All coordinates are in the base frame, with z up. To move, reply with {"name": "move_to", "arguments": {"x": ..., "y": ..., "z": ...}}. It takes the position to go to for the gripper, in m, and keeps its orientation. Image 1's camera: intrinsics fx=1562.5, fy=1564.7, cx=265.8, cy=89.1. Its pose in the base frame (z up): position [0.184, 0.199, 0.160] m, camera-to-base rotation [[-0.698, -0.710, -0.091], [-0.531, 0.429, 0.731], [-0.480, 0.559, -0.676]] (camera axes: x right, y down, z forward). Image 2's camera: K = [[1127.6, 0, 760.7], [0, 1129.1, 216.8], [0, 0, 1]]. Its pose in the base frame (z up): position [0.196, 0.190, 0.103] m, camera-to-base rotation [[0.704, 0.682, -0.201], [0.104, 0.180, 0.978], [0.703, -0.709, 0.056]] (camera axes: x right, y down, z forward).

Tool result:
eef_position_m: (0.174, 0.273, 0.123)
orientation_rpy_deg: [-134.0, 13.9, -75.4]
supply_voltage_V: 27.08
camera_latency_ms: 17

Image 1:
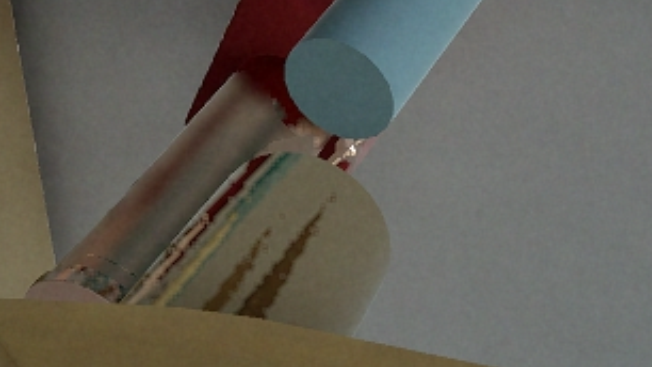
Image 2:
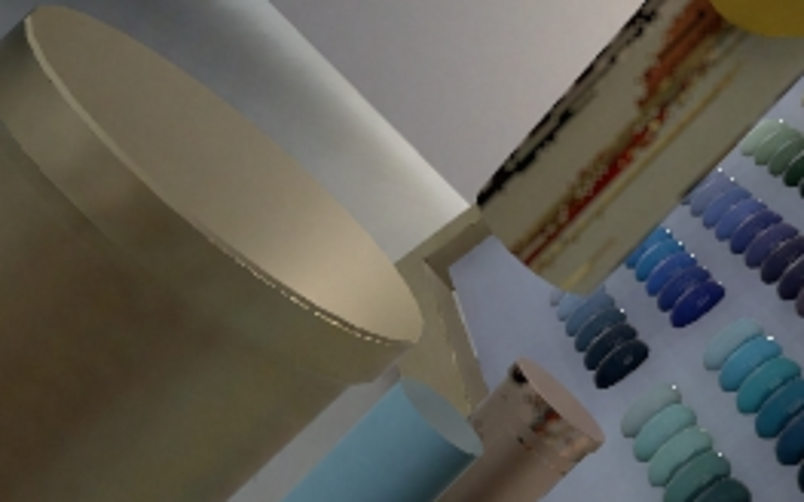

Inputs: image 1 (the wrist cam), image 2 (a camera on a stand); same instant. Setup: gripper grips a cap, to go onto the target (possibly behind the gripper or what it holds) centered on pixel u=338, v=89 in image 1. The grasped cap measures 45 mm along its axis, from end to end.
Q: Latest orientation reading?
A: [-134.0, 13.9, -75.4]

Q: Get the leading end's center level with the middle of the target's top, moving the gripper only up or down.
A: {"name": "move_to", "arguments": {"x": 0.174, "y": 0.273, "z": 0.107}}

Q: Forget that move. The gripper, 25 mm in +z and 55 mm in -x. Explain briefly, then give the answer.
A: Now at (0.174, 0.273, 0.123)
Move by (-0.055, 0.000, 0.025)
x: 0.174 - 0.055 = 0.119
y: 0.273 + 0.000 = 0.273
z: 0.123 + 0.025 = 0.148
=> {"name": "move_to", "arguments": {"x": 0.119, "y": 0.273, "z": 0.148}}
